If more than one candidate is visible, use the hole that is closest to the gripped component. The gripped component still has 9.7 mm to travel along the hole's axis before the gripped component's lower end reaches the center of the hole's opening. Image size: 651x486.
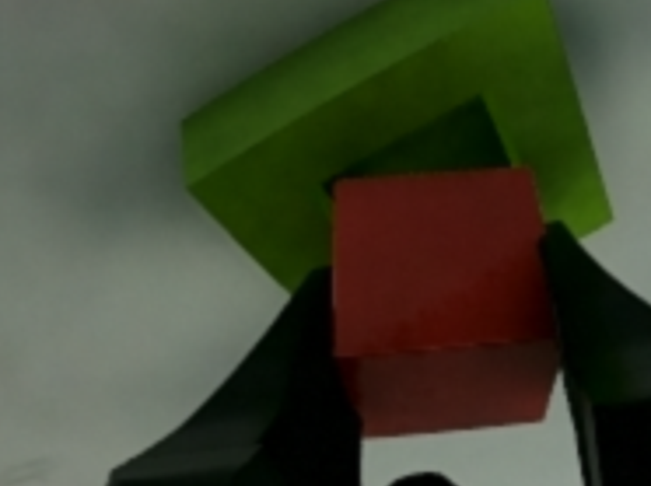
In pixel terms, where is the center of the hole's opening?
x=434, y=203
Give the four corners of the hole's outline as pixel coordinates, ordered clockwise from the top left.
x=304, y=192, x=489, y=88, x=542, y=213, x=391, y=297
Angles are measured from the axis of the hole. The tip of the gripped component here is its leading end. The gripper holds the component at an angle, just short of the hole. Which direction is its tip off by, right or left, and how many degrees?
Right, 16 degrees
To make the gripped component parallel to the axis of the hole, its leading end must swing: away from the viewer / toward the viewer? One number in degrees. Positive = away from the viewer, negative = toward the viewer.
+3
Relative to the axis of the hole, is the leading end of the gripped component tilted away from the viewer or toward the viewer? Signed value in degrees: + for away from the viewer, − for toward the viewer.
-3
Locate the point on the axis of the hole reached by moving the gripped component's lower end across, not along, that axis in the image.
x=448, y=230
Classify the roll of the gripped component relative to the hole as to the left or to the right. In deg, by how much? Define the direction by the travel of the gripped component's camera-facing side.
Right, 20°
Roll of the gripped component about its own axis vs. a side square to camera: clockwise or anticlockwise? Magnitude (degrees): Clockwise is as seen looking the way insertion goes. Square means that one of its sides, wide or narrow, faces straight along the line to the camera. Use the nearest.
Clockwise, 2°
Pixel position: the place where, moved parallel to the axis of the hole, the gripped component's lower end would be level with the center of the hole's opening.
x=421, y=204
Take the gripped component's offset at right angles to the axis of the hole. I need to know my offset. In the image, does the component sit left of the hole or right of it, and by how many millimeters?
Left of it, 2.9 mm
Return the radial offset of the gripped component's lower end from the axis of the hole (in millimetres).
3.4 mm
